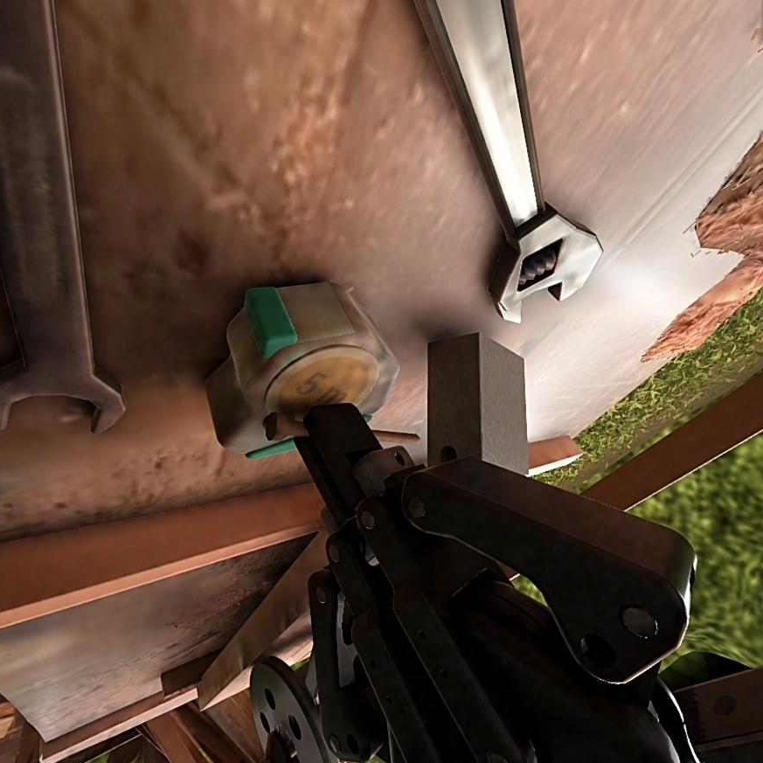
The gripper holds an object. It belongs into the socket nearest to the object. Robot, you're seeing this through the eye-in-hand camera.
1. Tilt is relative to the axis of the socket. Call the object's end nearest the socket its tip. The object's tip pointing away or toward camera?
toward
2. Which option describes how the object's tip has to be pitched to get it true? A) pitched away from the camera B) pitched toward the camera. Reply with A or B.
A
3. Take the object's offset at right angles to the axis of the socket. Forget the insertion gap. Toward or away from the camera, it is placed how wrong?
Too far away from the camera
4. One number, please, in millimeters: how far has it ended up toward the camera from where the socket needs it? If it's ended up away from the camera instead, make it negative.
-2.5 mm
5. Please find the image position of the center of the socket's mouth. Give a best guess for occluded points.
[448, 455]
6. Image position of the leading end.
[422, 439]
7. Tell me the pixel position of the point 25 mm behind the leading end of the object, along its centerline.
[378, 435]
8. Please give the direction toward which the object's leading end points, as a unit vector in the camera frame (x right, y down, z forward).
[0.77, 0.14, 0.62]
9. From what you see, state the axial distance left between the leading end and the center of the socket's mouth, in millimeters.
19.1 mm
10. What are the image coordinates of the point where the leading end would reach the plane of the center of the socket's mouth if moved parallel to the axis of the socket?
[444, 441]
